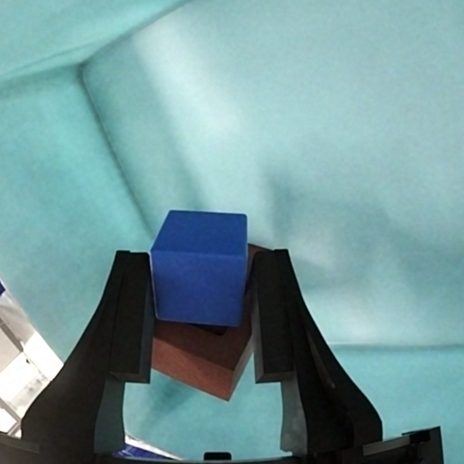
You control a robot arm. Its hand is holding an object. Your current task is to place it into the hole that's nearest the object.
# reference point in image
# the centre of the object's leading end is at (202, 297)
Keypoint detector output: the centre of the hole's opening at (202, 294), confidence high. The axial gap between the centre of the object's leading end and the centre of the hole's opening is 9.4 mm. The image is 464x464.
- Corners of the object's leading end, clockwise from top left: (172, 272), (242, 277), (240, 328), (155, 320)
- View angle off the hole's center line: 43°
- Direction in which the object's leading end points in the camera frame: [0.00, 0.90, 0.44]
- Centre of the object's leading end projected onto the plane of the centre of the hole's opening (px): (202, 311)
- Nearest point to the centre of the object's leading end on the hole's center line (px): (202, 281)
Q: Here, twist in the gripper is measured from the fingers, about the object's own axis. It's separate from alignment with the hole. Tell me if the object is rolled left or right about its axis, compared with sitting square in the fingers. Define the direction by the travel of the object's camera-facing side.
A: Left
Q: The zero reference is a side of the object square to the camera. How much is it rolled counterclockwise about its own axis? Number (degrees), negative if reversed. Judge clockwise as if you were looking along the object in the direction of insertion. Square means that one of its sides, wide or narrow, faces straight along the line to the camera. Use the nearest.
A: -7
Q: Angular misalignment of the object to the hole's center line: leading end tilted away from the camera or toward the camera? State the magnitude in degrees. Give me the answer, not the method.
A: Toward, 7°
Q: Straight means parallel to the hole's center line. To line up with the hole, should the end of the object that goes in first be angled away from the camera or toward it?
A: away
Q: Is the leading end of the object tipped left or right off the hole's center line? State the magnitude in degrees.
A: 0°
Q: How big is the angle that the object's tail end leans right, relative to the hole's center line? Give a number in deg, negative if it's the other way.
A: 0
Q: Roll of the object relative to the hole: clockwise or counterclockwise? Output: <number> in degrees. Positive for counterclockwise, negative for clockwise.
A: 19
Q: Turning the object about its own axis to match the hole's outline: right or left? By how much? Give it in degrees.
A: Left, 19°
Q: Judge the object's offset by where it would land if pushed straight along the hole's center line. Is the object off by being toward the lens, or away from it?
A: Toward the lens, 10.4 mm.
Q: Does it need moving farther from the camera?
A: Yes.
